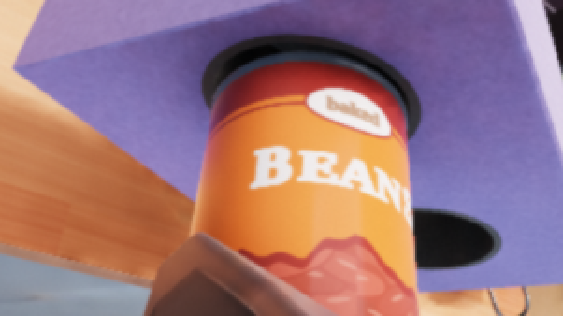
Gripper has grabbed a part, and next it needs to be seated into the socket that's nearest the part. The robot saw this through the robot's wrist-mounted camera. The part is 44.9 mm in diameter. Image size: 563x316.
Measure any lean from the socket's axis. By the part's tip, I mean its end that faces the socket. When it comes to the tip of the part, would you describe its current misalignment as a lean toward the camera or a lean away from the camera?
Away

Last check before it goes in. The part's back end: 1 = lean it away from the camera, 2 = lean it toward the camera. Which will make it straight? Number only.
1

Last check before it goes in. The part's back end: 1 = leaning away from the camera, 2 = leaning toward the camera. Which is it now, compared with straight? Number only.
2

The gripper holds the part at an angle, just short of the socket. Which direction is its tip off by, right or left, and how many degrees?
Left, 5 degrees
